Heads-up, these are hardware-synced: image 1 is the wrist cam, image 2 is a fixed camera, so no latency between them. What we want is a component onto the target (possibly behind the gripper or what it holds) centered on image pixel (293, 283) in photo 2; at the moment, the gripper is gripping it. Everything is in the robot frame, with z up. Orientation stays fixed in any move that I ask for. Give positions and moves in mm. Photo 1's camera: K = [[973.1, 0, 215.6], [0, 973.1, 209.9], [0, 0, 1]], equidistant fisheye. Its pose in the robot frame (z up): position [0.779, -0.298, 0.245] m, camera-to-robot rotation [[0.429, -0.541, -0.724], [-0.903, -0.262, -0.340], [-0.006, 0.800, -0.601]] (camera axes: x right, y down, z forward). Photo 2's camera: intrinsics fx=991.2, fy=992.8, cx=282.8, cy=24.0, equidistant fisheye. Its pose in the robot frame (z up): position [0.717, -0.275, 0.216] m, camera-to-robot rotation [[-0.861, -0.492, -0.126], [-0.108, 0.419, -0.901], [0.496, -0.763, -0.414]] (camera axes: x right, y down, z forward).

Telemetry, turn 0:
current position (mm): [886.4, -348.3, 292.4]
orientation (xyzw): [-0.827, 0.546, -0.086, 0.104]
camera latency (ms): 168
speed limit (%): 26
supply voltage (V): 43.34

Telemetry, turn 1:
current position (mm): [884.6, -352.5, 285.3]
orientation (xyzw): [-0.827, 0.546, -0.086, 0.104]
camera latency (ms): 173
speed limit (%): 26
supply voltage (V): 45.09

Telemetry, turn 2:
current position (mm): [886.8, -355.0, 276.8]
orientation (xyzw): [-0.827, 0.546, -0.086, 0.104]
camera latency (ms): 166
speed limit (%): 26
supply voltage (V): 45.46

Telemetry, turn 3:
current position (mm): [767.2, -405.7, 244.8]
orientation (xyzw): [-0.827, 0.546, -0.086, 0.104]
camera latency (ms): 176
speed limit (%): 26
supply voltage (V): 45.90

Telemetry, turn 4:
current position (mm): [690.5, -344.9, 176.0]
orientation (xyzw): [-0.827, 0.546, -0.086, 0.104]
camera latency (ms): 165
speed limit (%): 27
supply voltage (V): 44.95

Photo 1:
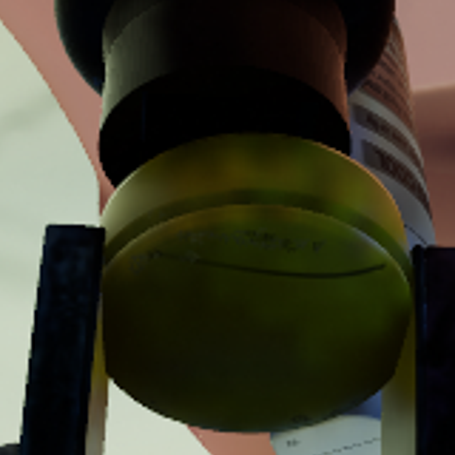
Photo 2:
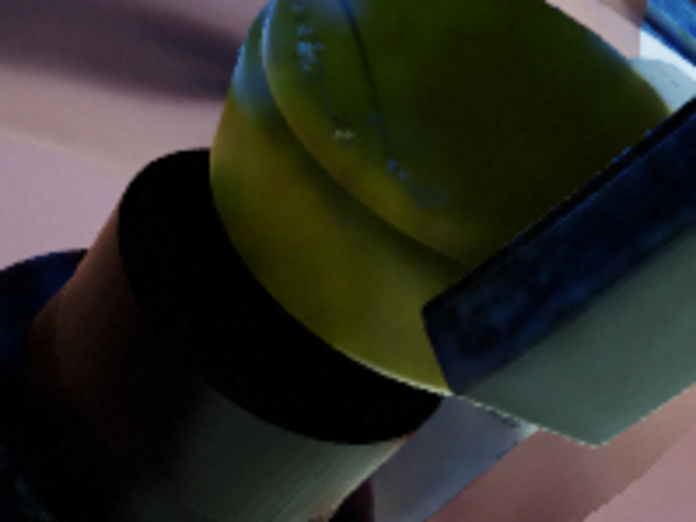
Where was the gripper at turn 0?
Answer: [886.4, -348.3, 292.4]
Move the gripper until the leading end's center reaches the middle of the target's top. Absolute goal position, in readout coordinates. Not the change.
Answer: [699.0, -337.1, 168.2]
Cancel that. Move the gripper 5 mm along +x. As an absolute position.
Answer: [695.5, -344.9, 176.0]
